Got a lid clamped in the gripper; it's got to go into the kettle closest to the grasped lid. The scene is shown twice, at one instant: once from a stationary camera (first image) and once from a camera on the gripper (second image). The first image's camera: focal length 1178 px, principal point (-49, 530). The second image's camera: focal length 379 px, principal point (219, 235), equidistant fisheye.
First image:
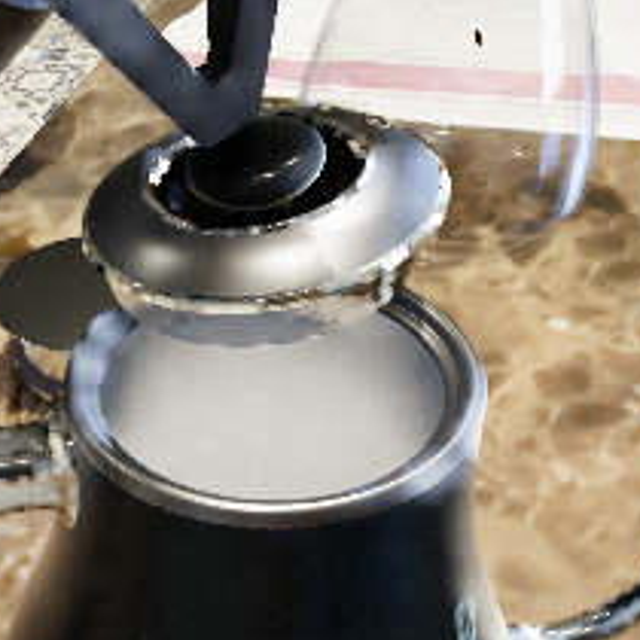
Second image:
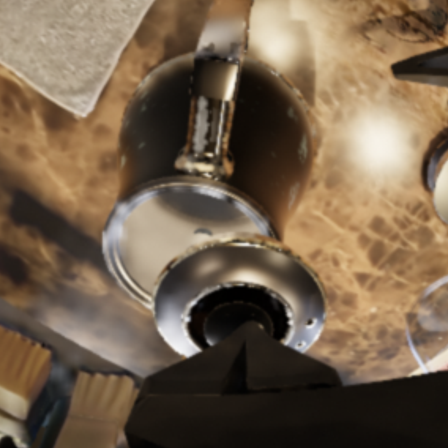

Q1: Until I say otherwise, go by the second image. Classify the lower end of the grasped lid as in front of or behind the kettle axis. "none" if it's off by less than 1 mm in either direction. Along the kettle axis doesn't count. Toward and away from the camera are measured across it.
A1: Behind
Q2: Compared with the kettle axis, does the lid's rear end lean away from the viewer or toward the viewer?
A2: Toward
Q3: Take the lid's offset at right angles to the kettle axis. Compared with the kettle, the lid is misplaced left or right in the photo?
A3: Right
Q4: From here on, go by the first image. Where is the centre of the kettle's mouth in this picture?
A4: (266, 368)
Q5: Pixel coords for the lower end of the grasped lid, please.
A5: (260, 253)
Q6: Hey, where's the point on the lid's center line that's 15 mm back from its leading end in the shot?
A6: (256, 197)
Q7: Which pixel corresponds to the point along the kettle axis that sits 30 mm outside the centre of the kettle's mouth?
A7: (273, 253)
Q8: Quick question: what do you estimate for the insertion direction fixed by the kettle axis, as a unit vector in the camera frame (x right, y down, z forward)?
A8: [0.14, 0.70, 0.70]
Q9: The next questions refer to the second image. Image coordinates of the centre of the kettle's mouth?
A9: (189, 263)
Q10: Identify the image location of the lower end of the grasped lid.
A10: (240, 294)
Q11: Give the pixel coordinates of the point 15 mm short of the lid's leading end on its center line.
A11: (239, 316)
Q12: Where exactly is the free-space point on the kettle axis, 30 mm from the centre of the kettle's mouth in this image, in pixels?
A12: (180, 307)
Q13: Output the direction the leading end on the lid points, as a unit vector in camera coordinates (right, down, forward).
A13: [0.07, -0.50, 0.86]
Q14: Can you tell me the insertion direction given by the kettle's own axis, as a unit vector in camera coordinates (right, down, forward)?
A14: [0.09, -0.59, 0.80]
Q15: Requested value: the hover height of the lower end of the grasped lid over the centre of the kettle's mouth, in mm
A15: 13
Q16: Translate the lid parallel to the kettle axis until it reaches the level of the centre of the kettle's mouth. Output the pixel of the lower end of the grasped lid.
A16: (241, 276)
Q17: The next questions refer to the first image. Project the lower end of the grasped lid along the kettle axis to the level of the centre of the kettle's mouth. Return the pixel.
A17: (258, 300)
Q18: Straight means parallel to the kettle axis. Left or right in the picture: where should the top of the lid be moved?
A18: Right
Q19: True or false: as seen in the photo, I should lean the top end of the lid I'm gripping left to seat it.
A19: False
